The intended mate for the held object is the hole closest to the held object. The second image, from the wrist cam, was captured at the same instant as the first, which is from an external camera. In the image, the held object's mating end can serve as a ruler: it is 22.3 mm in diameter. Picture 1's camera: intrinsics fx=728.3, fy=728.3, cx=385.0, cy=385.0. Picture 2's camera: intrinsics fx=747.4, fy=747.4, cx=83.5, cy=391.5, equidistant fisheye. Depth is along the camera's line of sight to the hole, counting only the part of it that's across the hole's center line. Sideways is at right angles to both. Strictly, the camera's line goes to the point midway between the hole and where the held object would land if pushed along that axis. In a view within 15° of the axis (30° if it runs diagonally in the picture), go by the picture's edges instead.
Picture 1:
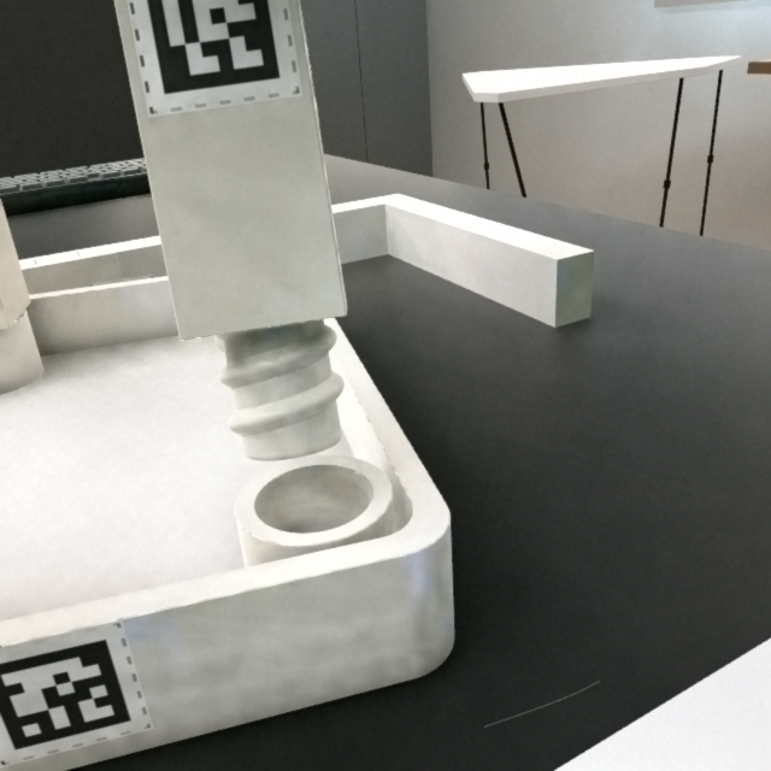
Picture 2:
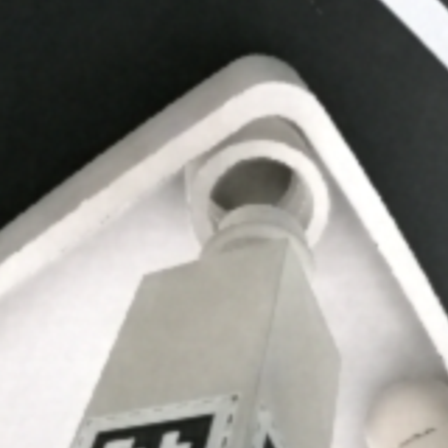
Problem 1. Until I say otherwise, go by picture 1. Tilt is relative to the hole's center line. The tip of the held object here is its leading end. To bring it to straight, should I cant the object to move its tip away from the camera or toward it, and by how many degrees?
Tip away from the camera, 16.8°
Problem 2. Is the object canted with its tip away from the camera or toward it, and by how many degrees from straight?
Tip toward the camera, 16.8°
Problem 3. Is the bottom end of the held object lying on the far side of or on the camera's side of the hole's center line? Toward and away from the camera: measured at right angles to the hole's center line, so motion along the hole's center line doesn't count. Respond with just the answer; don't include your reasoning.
far side
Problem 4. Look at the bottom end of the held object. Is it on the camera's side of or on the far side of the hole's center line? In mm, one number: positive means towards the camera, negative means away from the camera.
-2
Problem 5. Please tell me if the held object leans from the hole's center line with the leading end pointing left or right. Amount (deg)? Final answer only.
right, 1.8 degrees
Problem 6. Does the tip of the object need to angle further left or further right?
Further left
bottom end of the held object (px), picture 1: (293, 448)
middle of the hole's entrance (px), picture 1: (313, 496)
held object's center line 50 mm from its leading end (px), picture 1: (250, 197)
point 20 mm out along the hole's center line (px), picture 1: (302, 411)
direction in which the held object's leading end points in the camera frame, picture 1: [0.15, 0.98, 0.16]
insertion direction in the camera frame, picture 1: [0.07, 0.90, 0.43]
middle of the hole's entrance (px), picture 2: (261, 207)
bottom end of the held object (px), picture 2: (262, 241)
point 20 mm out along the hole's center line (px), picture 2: (271, 245)
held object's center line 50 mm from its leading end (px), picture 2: (220, 408)
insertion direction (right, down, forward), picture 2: [0.10, -0.59, 0.80]
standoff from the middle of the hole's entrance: 11 mm
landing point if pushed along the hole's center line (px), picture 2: (257, 221)
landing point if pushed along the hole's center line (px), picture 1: (300, 492)
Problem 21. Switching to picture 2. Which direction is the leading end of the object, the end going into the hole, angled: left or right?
right
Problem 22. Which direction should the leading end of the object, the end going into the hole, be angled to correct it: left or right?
left
